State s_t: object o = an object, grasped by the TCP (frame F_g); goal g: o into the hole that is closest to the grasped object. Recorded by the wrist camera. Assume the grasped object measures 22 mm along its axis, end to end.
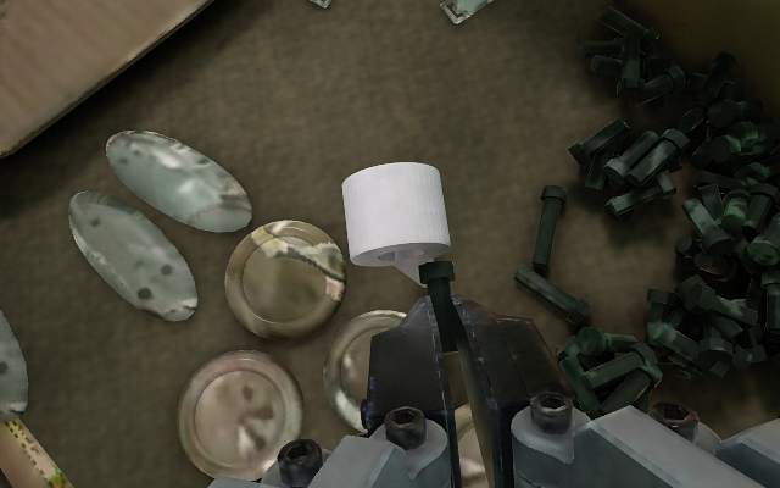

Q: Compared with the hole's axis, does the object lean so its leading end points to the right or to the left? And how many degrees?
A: right, 2°

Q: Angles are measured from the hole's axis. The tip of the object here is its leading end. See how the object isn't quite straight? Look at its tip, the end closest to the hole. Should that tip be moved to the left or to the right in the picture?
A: Left

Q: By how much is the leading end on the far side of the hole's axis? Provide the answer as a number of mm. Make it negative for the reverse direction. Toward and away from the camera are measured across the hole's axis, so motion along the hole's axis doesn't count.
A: 1.8

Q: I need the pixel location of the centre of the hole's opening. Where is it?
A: [400, 255]

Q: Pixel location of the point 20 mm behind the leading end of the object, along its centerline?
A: [446, 346]

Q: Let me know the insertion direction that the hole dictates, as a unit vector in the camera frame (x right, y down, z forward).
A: [-0.12, -0.97, 0.23]

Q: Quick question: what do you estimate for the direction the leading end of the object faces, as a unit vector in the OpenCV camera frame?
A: [-0.10, -0.96, 0.26]

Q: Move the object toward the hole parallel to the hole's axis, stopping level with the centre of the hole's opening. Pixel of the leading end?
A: [434, 252]
